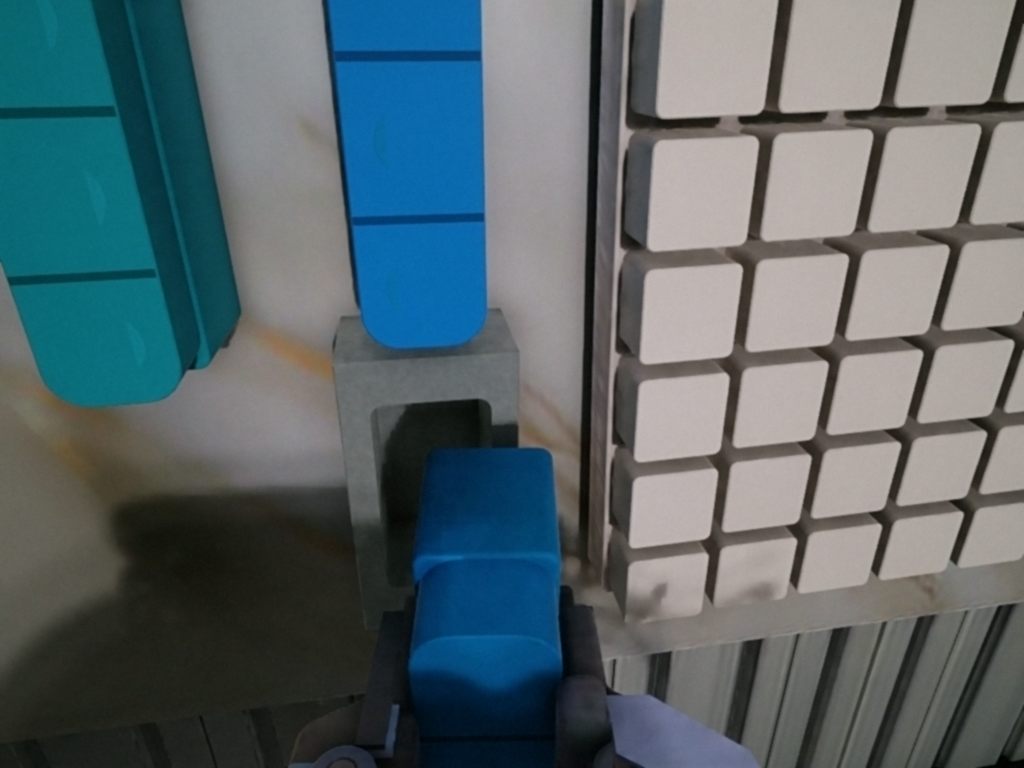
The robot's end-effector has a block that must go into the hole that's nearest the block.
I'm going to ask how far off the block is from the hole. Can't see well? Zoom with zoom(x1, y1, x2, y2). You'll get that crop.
zoom(220, 228, 760, 768)
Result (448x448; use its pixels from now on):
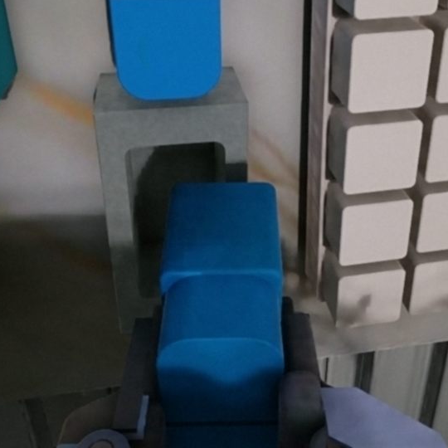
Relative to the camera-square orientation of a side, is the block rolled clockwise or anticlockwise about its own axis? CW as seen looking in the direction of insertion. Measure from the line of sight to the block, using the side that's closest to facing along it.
anticlockwise
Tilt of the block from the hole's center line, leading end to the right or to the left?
right
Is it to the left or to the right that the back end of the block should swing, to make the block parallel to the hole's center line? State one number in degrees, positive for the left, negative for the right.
-9
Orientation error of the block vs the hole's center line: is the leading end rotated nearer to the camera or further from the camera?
nearer
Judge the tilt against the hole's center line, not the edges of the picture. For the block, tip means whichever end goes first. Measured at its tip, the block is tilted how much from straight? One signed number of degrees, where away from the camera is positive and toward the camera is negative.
-3°
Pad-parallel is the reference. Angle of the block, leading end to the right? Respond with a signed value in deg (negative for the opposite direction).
0
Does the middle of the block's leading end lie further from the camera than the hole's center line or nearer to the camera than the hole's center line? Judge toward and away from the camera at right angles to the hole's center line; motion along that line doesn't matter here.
further
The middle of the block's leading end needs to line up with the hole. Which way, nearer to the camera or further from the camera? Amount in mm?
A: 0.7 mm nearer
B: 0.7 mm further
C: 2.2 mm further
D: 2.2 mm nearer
D
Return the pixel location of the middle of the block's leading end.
[225, 260]
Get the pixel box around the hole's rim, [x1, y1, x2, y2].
[123, 140, 226, 299]
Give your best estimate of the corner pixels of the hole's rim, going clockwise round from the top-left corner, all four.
[123, 147], [225, 140], [226, 289], [139, 299]
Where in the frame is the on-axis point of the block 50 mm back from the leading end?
[222, 398]
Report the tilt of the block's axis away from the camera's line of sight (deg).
43°
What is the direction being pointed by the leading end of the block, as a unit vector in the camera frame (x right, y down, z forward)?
[-0.01, -0.50, 0.86]
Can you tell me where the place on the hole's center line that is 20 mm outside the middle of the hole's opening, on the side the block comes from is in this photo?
[183, 260]
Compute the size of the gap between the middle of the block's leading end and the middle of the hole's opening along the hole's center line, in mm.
21.5 mm
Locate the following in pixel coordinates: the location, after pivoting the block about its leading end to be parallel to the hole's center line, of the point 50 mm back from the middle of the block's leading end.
[251, 387]
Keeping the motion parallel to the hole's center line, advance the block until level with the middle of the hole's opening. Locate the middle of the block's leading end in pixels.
[217, 223]
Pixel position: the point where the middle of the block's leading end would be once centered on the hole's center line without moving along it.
[183, 262]
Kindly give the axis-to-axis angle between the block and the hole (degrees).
9°
